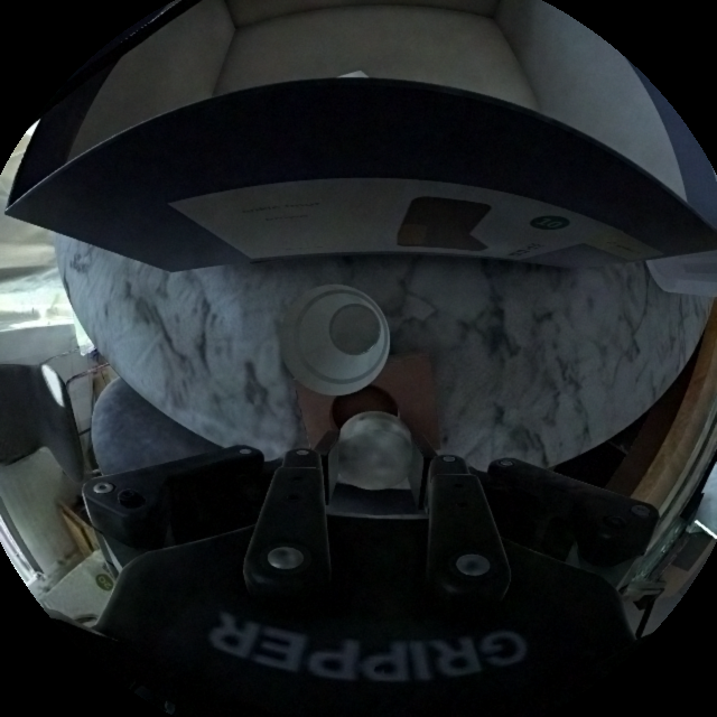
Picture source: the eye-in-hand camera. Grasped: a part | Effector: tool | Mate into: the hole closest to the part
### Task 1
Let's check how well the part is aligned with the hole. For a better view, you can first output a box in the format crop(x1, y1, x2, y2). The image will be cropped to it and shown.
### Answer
crop(280, 340, 440, 500)
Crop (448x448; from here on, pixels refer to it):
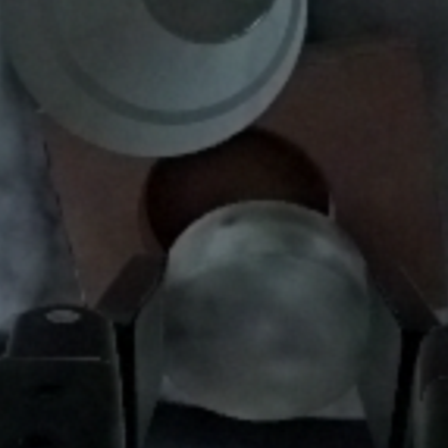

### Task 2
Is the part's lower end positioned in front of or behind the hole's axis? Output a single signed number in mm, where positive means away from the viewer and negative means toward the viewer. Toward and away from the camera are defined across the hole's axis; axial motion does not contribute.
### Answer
+8.3

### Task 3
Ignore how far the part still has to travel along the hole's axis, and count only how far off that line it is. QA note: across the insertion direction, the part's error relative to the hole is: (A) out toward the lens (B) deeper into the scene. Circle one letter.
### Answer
B

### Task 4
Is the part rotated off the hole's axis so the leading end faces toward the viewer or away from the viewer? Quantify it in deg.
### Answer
11 deg toward

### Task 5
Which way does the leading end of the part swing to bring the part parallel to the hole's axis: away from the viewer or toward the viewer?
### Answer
away
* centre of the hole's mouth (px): x=235, y=220
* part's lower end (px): x=264, y=287
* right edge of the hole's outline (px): x=333, y=226
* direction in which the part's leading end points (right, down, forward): [0.08, -0.32, 0.94]
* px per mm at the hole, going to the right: 5.3
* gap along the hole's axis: 11.6 mm
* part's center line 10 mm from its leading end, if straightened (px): x=264, y=313
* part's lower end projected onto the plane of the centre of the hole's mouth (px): x=265, y=262
